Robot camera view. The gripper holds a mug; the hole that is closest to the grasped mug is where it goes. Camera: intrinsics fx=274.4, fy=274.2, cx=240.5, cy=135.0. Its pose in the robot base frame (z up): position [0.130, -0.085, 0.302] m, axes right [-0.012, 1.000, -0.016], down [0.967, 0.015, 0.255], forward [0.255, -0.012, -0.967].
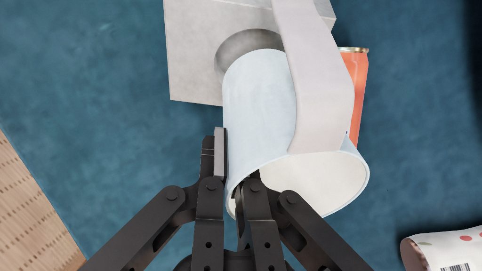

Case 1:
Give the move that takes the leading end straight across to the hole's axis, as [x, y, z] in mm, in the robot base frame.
[-7.6, -4.9, 5.3]

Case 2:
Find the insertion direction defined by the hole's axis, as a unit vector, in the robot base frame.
[-0.58, 0.01, -0.81]

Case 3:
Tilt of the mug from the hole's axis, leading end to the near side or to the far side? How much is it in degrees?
far side, 2°

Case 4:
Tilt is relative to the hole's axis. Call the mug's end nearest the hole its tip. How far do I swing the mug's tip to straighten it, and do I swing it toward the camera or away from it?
2°, toward the camera

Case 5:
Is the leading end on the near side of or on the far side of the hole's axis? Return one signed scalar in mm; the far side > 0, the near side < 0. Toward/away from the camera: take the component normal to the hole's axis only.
9.5

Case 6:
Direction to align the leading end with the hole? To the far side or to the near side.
near side

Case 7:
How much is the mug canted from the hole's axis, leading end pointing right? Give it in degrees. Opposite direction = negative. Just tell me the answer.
-10

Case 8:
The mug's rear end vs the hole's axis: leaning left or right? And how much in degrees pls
right, 10°

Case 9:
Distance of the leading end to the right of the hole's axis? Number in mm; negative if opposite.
4.4

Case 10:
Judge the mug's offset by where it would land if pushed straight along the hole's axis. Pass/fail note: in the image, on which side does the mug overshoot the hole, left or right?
Right

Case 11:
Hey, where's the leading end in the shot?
[260, 82]

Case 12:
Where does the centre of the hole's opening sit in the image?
[255, 67]

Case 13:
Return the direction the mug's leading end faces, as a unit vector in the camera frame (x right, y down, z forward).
[-0.15, -0.73, 0.67]

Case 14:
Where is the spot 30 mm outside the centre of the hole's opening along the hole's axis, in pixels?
[255, 92]

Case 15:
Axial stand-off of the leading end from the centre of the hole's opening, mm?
7.6 mm

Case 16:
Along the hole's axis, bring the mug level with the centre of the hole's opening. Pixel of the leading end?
[260, 76]

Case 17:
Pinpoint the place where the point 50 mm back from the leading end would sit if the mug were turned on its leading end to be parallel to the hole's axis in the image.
[262, 130]

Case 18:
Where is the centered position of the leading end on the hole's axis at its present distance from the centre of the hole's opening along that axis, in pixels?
[255, 73]
